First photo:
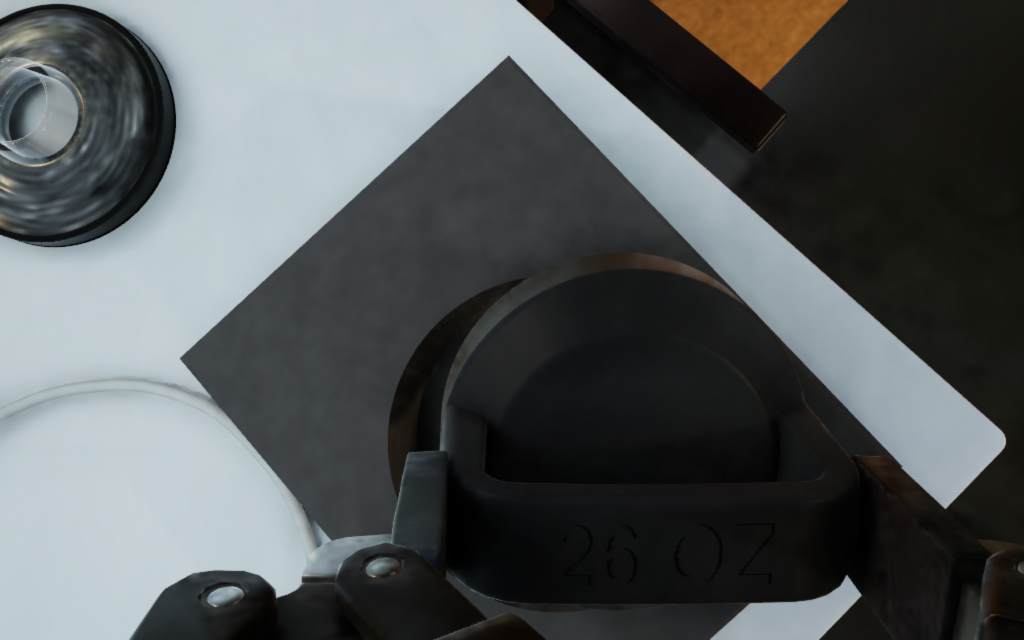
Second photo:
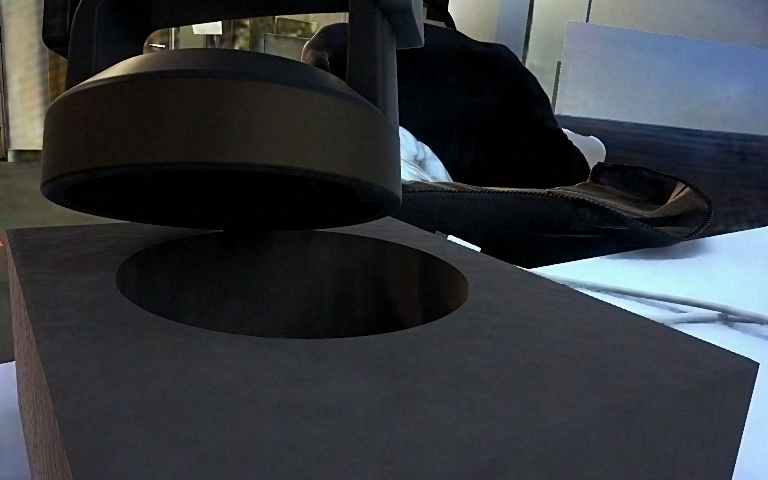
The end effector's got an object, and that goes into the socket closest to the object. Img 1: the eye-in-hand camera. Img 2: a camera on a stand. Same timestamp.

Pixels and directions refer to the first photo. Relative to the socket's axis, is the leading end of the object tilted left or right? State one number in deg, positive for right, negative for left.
-8
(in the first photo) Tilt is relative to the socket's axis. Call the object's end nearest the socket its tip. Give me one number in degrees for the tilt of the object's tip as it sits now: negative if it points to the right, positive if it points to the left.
+8°
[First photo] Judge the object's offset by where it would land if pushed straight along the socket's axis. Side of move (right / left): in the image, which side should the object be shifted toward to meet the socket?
Left
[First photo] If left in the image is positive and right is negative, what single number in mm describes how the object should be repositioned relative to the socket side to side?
+15 mm
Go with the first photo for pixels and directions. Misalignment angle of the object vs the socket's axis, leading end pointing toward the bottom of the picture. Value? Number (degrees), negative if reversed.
-21
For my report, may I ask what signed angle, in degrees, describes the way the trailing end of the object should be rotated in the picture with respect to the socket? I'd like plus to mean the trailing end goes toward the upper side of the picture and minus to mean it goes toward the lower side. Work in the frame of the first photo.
+21°
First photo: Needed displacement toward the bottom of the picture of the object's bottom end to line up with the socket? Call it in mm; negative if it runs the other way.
+5
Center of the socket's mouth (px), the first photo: (551, 441)
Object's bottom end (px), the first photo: (614, 420)
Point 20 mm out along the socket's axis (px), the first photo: (546, 446)
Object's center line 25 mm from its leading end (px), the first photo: (633, 470)
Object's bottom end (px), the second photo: (231, 207)
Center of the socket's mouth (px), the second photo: (299, 270)
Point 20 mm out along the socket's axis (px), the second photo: (302, 185)
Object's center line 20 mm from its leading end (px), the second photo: (234, 121)
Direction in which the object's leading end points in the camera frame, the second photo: [0.01, 0.99, -0.13]
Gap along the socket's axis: 14 mm
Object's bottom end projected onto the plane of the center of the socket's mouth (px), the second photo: (230, 269)
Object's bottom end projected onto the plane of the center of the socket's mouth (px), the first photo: (613, 419)
